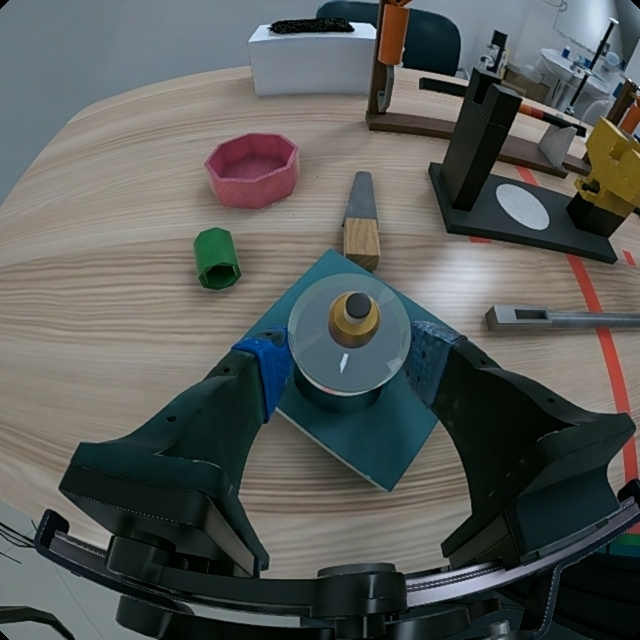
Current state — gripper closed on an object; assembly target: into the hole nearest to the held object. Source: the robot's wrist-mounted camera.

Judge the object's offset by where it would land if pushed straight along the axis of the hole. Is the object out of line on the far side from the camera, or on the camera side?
On the far side from the camera, 5 mm.

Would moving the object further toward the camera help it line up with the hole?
Yes

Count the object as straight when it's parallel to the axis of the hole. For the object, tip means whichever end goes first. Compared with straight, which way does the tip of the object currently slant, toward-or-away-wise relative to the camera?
Away from the camera
